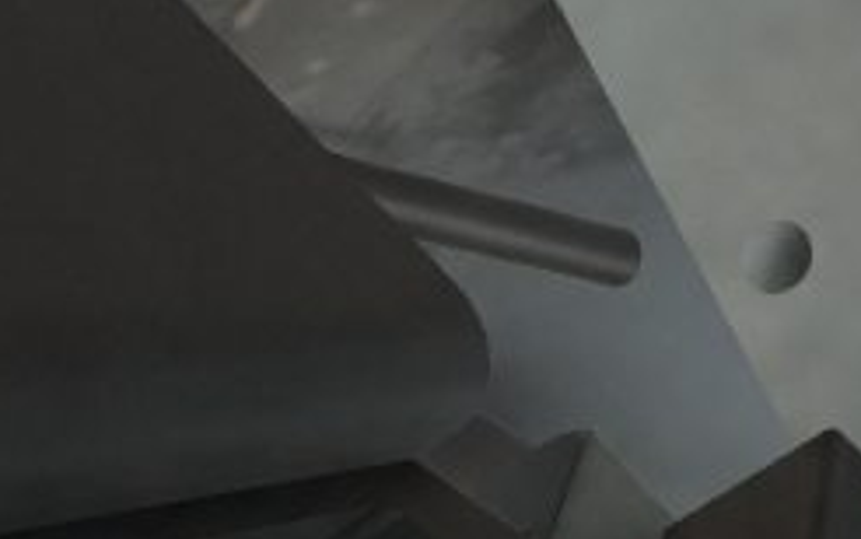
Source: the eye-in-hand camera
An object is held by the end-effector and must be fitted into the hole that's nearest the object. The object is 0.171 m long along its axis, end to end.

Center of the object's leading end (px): (621, 258)
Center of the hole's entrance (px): (777, 257)
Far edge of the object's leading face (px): (597, 248)
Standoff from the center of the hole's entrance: 12 mm
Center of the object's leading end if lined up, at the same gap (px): (682, 217)
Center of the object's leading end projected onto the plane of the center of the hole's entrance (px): (715, 296)

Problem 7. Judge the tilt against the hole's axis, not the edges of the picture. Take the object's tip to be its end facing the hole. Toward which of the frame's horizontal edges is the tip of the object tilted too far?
Toward the top edge

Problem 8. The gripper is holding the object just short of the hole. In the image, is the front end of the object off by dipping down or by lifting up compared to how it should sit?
up

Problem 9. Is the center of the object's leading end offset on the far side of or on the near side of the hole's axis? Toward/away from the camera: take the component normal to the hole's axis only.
Far side

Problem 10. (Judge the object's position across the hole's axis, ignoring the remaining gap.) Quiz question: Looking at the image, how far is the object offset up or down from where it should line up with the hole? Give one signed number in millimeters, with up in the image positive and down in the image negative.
-5 mm

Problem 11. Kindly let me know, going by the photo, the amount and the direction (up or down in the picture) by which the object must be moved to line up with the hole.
Up, 5 mm

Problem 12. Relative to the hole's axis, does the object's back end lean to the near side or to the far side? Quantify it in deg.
2° to the near side
